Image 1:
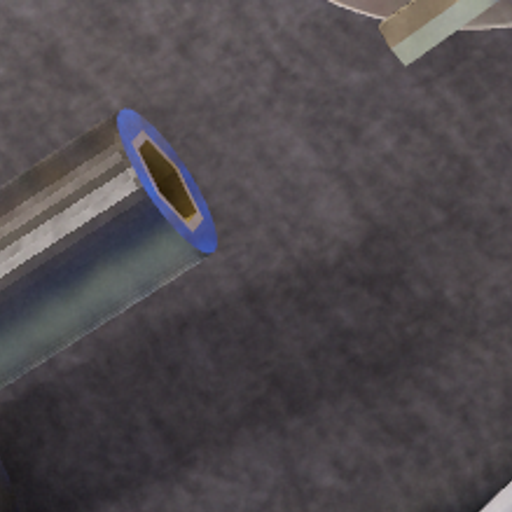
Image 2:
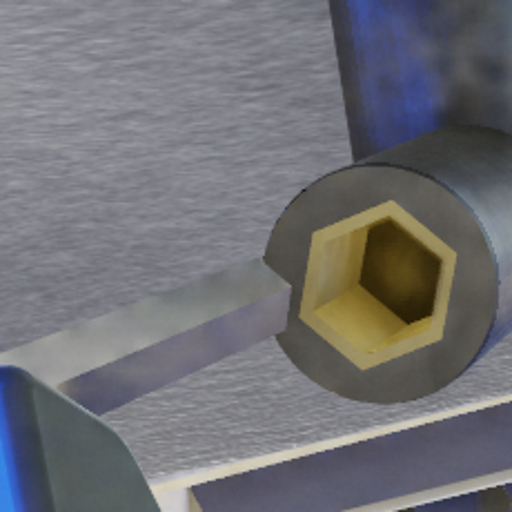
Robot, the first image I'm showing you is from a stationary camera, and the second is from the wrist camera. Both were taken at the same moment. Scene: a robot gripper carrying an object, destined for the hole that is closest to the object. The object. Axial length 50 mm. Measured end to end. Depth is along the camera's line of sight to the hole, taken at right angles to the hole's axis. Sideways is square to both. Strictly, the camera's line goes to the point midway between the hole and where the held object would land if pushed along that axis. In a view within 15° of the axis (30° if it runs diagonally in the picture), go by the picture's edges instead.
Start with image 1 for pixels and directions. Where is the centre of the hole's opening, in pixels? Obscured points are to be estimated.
(167, 180)
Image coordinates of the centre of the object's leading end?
(392, 44)
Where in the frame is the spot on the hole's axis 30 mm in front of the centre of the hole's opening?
(413, 22)
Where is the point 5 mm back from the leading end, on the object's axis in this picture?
(433, 16)
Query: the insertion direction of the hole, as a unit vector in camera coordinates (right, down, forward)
[-0.82, 0.51, 0.27]
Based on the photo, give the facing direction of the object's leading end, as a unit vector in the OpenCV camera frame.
[-0.80, 0.55, 0.22]
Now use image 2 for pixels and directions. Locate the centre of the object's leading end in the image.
(252, 300)
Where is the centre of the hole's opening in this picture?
(377, 285)
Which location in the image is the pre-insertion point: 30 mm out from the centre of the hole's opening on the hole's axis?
(265, 355)
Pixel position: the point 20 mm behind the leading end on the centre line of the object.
(131, 351)
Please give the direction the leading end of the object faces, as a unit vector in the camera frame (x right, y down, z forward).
[0.36, -0.17, 0.92]
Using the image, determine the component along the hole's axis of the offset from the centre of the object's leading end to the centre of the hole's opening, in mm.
26.3
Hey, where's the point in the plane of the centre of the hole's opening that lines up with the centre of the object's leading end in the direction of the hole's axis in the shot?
(352, 247)
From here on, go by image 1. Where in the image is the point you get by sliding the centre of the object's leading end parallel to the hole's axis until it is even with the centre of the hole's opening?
(178, 182)
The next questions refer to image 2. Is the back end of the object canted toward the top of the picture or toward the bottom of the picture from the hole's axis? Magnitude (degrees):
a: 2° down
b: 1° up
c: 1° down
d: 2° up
d
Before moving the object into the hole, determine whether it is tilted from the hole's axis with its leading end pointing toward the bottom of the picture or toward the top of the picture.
down
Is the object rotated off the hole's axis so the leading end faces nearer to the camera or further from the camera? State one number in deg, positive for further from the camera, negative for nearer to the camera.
-3
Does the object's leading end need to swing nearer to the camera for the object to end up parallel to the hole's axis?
no
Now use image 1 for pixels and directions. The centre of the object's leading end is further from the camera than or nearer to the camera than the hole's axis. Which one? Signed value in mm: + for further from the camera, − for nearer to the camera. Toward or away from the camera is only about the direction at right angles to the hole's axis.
3.1
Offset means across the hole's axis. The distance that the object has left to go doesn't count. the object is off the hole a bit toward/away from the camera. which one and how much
away, 3.1 mm
